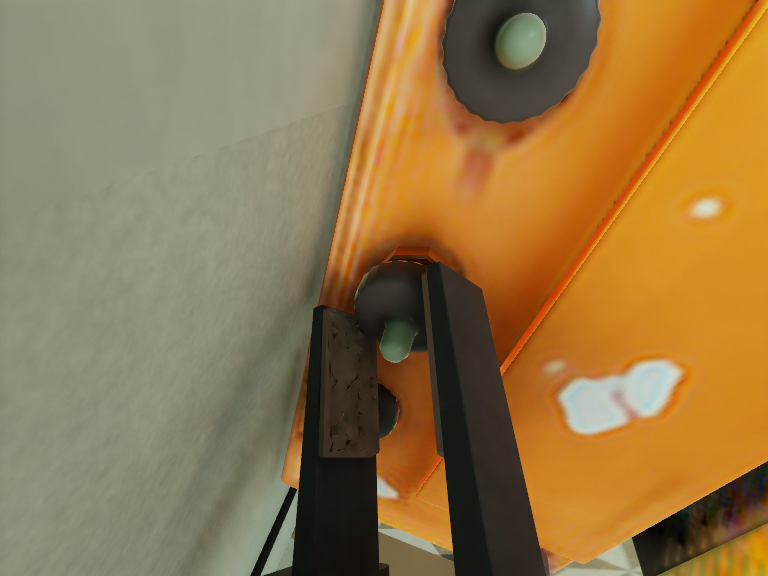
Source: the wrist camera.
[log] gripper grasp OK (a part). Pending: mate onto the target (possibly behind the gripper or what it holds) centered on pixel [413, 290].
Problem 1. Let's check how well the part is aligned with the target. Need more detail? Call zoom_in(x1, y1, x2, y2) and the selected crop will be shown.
zoom_in(320, 230, 480, 390)
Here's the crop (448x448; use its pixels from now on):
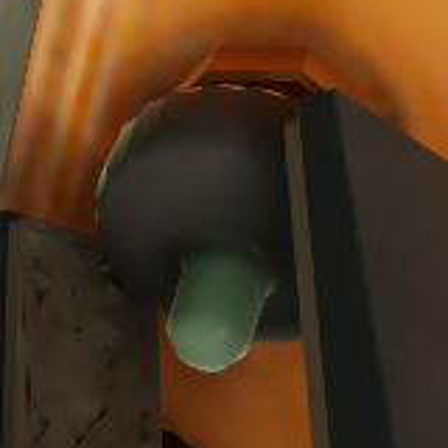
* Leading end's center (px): x=251, y=194
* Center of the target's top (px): x=262, y=169
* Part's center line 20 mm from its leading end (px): x=212, y=321
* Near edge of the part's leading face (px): x=283, y=87
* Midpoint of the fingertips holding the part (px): x=208, y=201
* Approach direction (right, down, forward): [0.23, -0.53, 0.82]
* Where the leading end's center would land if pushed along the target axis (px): x=259, y=168
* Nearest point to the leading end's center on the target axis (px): x=254, y=195
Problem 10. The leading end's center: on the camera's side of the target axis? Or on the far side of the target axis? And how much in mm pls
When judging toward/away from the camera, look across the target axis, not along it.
Camera's side, 0.1 mm
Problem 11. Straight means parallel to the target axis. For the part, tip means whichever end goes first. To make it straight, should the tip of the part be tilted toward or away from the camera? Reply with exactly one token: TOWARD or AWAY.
AWAY
